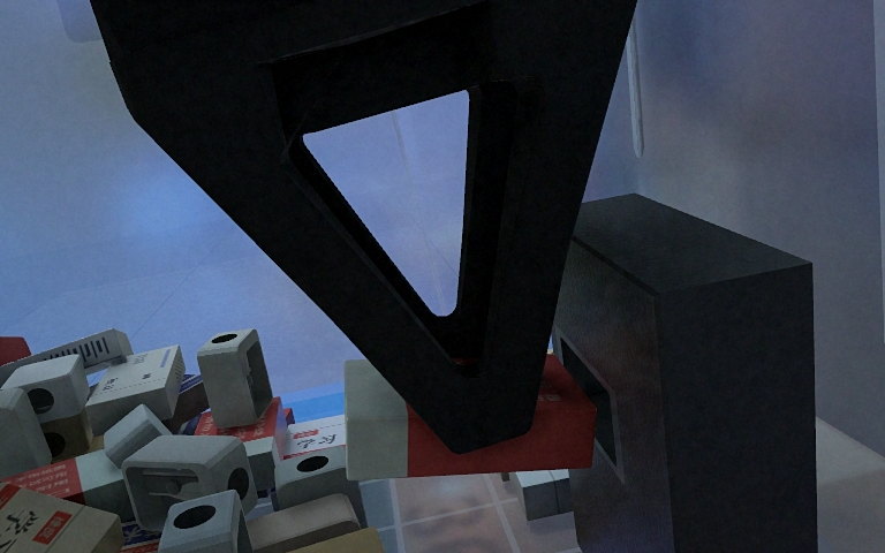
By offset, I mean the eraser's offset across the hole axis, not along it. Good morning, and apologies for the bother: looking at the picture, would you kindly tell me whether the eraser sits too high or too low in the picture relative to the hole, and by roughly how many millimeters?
Too low, by 1.3 mm
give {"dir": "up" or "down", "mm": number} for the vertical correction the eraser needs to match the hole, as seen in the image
{"dir": "up", "mm": 1.3}
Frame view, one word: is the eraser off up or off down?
down
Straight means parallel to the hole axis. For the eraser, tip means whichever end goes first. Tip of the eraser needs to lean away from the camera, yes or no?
No
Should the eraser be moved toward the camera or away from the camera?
away from the camera
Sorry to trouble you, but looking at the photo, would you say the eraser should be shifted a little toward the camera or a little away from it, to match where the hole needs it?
away
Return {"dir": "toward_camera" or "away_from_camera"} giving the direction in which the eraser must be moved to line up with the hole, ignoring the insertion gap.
{"dir": "away_from_camera"}
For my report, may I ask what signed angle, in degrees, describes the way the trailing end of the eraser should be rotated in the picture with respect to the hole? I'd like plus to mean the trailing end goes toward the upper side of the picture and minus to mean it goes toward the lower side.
-9°
